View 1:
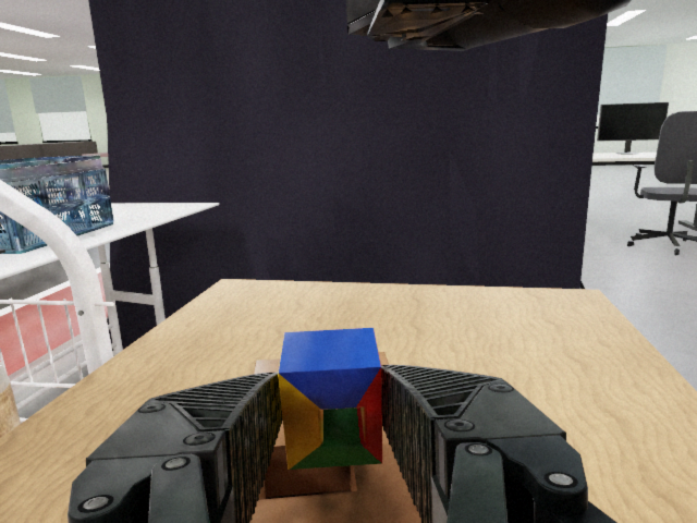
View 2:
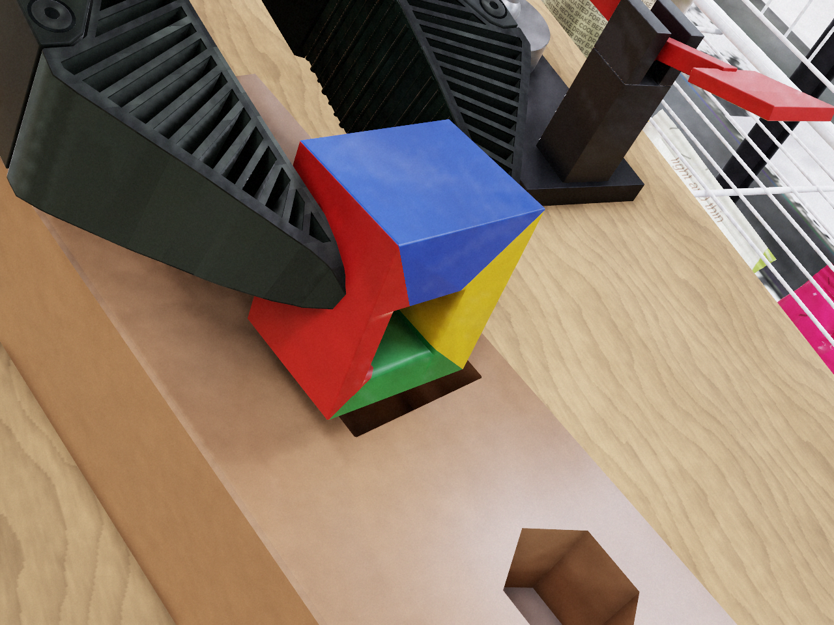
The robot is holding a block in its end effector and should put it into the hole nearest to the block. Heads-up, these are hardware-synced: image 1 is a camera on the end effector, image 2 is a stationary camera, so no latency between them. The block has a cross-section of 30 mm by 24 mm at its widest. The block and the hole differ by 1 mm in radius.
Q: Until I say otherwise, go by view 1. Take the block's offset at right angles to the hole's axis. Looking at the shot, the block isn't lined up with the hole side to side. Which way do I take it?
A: Left
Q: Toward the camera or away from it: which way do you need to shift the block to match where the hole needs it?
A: Toward
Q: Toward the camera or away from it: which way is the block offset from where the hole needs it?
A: Away
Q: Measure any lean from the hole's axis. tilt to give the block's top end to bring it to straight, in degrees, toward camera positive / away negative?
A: -5°
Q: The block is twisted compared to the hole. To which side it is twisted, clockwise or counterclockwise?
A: Clockwise
